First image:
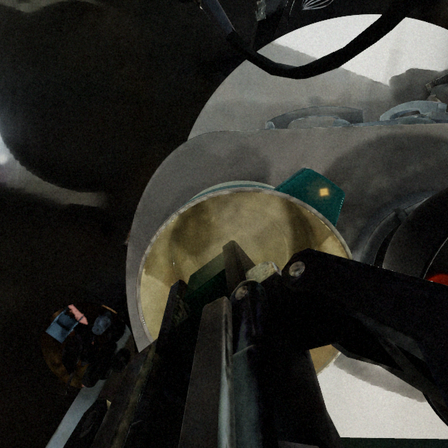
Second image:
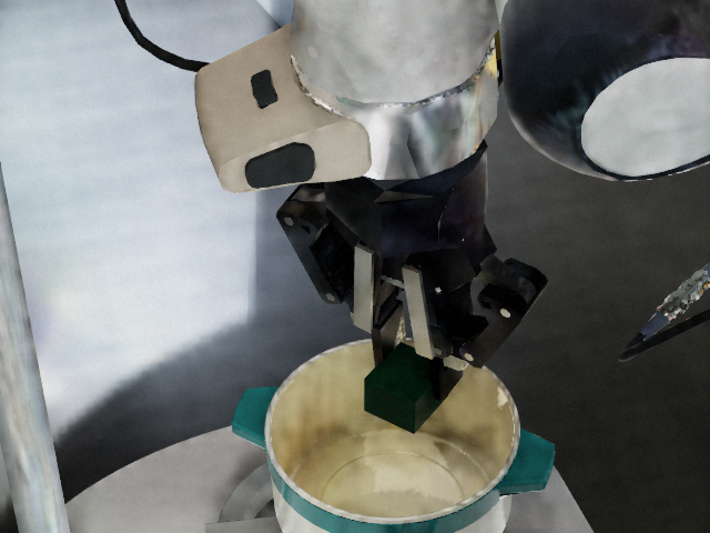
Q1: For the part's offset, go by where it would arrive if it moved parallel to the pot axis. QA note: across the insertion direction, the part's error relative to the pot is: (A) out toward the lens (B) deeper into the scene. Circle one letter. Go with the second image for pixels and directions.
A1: B

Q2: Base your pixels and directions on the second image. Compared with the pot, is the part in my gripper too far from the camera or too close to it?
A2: It's too far from the camera.

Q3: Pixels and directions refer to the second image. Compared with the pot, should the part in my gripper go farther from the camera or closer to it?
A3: It should go closer to the camera.

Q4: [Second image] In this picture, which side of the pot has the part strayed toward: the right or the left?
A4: It has strayed toward the right.

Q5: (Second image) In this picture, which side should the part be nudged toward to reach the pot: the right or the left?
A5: It should be nudged toward the left.

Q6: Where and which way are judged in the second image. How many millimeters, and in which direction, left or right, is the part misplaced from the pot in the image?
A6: 7.0 mm, right
